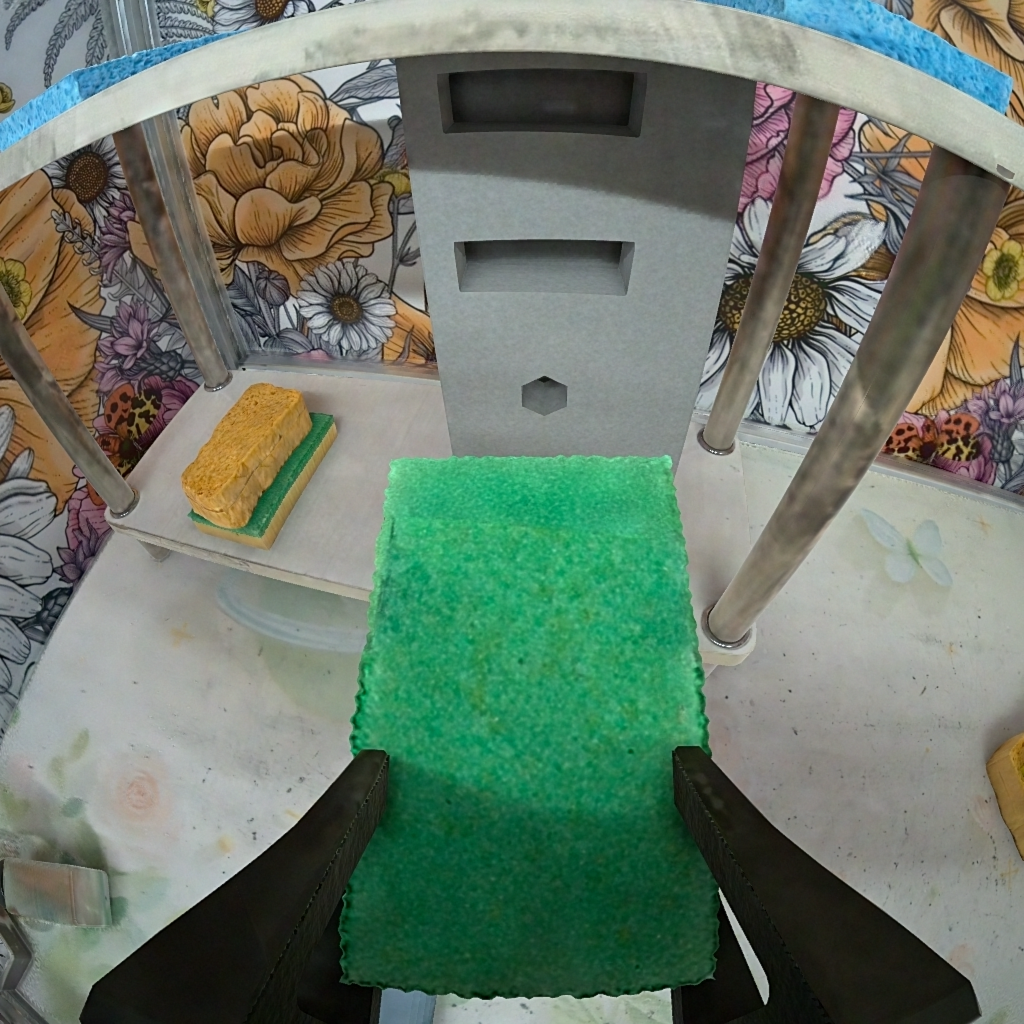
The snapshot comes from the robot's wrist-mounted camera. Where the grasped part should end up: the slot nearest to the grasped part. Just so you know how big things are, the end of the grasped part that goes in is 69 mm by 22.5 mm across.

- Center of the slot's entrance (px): (544, 267)
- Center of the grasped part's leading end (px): (529, 479)
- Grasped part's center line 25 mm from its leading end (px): (530, 567)
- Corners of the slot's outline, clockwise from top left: (453, 241), (634, 241), (629, 295), (459, 295)
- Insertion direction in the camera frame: [0.04, -0.78, 0.62]
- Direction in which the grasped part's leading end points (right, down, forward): [0.02, -0.85, 0.53]
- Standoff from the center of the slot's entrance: 108 mm
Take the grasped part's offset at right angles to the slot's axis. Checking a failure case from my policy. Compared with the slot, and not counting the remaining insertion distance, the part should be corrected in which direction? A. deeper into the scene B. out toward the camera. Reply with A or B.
B
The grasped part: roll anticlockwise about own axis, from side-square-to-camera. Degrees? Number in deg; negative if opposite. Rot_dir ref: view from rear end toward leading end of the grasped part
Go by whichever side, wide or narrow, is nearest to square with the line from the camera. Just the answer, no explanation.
1
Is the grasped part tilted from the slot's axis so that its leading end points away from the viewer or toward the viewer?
Toward
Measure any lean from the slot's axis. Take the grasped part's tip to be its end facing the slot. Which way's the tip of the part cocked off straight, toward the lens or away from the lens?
Toward
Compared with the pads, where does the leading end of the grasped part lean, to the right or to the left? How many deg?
0 degrees
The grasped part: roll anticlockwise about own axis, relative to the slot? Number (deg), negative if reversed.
0
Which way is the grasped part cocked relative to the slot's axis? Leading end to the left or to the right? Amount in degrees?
1 degree left
